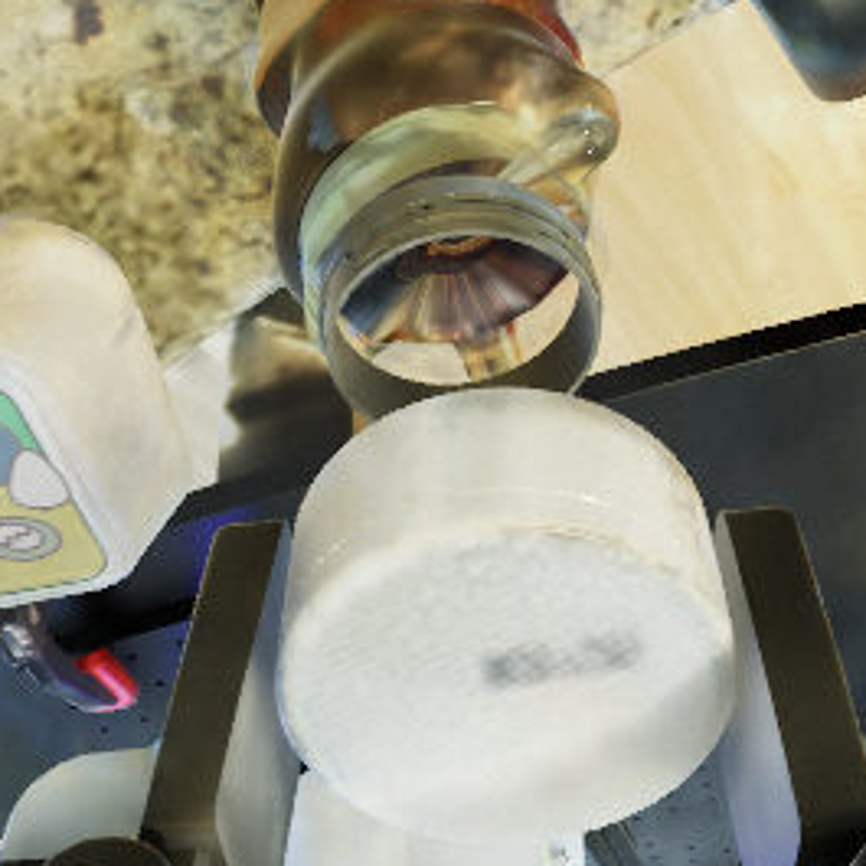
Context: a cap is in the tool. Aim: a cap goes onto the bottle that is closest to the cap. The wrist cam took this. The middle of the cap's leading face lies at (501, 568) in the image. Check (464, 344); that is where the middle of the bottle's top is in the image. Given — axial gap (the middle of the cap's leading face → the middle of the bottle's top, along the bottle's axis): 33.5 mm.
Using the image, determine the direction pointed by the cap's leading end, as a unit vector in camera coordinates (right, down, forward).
[-0.01, -0.61, 0.79]
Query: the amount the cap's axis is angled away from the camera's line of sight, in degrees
39
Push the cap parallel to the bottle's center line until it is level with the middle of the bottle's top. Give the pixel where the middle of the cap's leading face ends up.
(465, 346)
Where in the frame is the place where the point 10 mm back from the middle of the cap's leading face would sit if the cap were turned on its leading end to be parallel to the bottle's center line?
(515, 653)
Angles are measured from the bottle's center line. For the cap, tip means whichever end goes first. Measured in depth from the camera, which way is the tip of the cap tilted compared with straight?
Away from the camera
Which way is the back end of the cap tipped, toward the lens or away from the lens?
Toward the lens
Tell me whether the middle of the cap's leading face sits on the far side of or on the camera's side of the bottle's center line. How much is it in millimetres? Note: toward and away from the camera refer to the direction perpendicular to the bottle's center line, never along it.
0.2 mm to the far side
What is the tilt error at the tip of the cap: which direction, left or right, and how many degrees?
Right, 4°
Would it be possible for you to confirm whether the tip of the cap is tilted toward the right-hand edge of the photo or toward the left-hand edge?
It is tilted toward the right-hand edge.
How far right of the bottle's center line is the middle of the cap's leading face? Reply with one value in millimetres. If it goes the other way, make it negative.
0.0
